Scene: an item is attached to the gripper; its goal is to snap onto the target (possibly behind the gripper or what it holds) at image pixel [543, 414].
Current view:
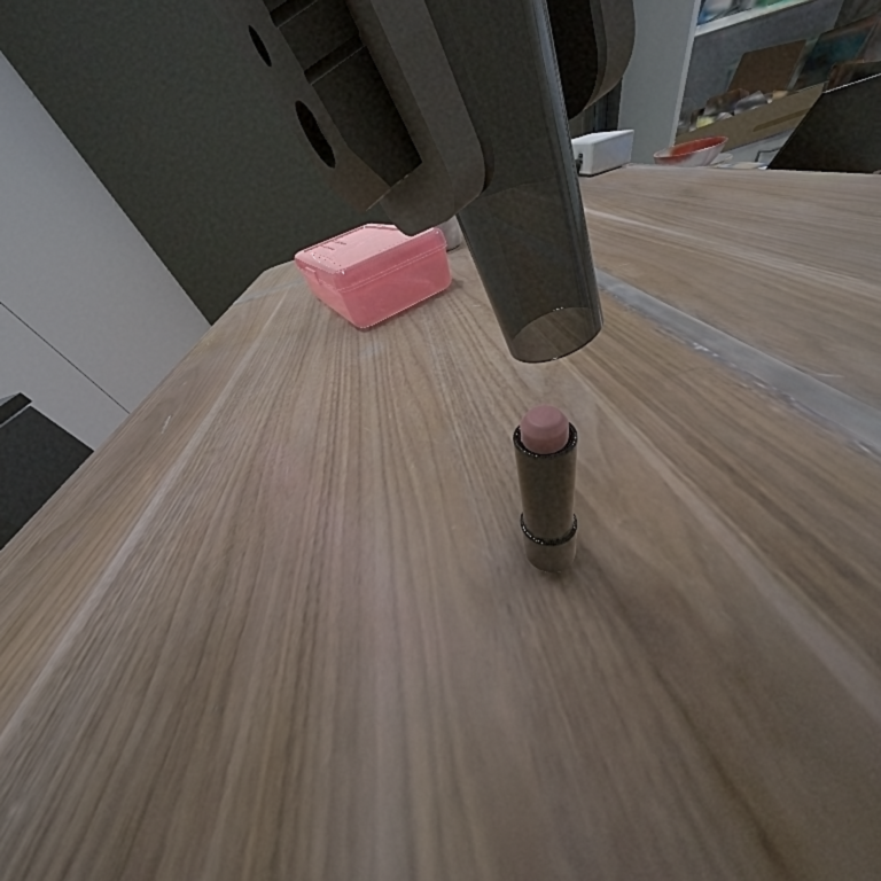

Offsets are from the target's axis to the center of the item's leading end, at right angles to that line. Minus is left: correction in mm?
-2.6 mm
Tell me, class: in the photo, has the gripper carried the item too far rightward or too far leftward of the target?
It has carried it too far rightward.
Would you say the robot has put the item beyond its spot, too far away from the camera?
Yes
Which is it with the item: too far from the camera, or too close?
Too far from the camera, 2.4 mm.
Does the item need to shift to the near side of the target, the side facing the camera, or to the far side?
near
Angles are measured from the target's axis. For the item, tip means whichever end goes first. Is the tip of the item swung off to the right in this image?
Yes.
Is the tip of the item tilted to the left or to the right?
The tip is tilted to the right.
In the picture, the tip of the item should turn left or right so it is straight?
left
